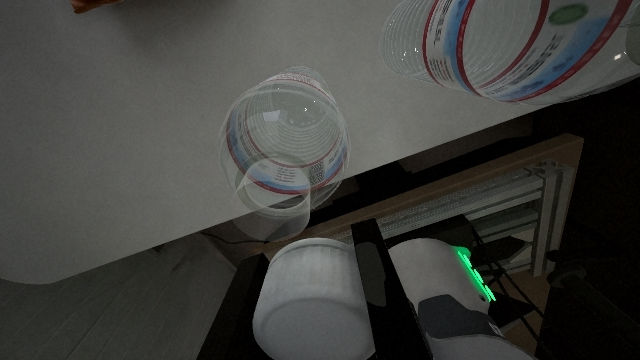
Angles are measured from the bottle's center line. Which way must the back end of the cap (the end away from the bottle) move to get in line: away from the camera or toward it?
Away from the camera

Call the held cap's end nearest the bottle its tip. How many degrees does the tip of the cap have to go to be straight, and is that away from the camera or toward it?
9.1°, toward the camera

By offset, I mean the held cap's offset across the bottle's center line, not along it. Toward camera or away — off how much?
8.0 mm away from the camera.

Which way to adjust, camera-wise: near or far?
Near.

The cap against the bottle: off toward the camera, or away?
away

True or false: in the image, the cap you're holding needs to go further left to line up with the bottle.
True

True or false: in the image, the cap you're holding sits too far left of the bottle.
False

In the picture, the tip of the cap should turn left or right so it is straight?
left

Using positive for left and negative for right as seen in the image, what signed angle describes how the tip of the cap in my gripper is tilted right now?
-4.3°

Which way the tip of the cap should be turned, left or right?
It should be turned to the left.
